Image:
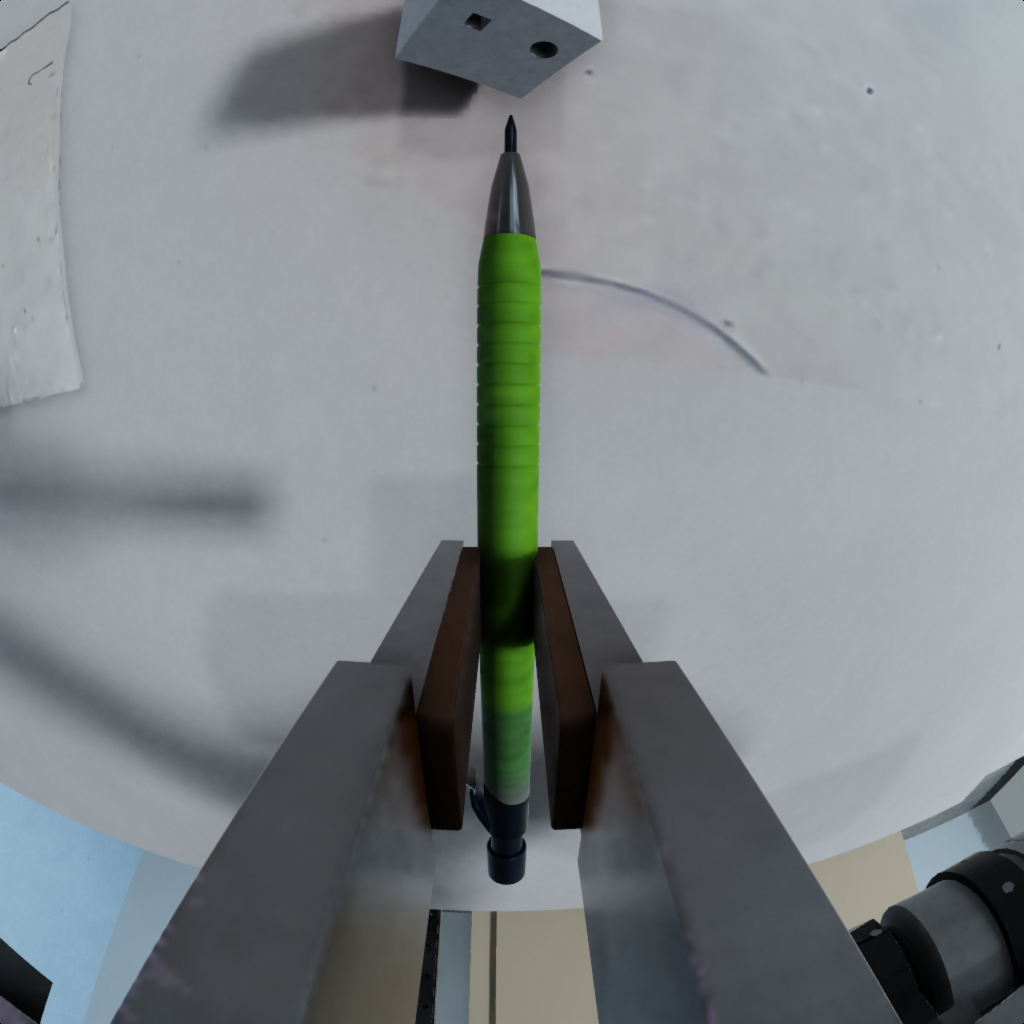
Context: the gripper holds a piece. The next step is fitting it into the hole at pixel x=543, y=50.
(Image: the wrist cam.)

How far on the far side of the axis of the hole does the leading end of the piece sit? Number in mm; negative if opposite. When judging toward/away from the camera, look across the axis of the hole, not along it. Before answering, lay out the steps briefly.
Leading end at [510, 115], hole at [543, 50]
Gap along the axis ≈ 18.4 mm
Pushed straight in, it lands at [511, 42]
Its miss has a component of 7.9 px towards the camera
Scale that way ≈ 3.44 px/mm
Offset = 7.9 / 3.44 = 2.3 mm
Answer: -2.3

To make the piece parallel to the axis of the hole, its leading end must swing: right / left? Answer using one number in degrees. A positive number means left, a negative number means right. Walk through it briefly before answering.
Leading end at [510, 115]
50 mm back along its center line: [506, 413]
If it were straight, that would be at [508, 413]
The difference has a component of 3.6 px left
At about 6.79 px/mm, that's 3.6 / 6.79 = 0.5 mm
Its tail end leans asin(0.5 / 50) = 1° that way, so its leading end points right
Answer: +1

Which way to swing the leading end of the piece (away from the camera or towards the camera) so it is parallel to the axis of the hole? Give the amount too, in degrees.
away, 5°
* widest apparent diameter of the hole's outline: 28 px
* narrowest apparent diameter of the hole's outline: 17 px
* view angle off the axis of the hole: 46°
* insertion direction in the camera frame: [0.01, -0.99, -0.16]
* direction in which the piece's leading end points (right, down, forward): [0.01, -0.97, -0.25]
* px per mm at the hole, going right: 5.6
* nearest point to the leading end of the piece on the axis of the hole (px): [545, 123]
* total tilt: 5°
